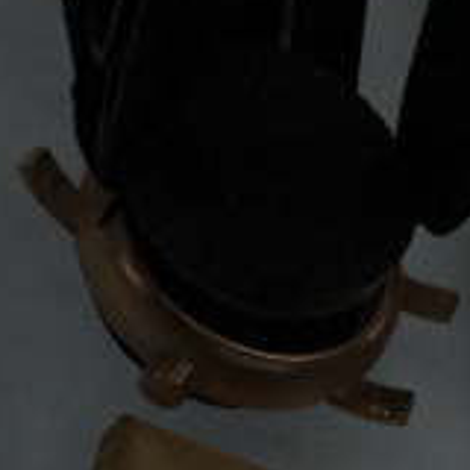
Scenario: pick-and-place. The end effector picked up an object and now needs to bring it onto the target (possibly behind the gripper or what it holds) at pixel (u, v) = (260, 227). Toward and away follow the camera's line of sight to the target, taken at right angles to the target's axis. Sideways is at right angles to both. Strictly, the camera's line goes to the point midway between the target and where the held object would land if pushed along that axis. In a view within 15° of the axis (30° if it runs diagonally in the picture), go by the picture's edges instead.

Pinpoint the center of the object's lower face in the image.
(259, 195)
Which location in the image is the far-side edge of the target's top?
(326, 135)
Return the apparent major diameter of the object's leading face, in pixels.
294
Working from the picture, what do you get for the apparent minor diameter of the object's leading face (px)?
207
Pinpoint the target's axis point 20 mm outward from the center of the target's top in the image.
(338, 122)
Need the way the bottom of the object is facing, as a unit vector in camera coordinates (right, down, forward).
[-0.41, 0.47, 0.78]
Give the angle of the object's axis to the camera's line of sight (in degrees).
45
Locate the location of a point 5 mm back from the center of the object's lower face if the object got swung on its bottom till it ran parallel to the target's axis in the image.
(277, 169)
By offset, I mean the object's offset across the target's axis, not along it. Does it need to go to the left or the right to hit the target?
right
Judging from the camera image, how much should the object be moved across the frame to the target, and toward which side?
2.3 mm toward the right
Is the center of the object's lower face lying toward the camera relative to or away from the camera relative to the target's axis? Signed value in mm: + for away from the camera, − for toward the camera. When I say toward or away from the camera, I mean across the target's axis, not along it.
0.2
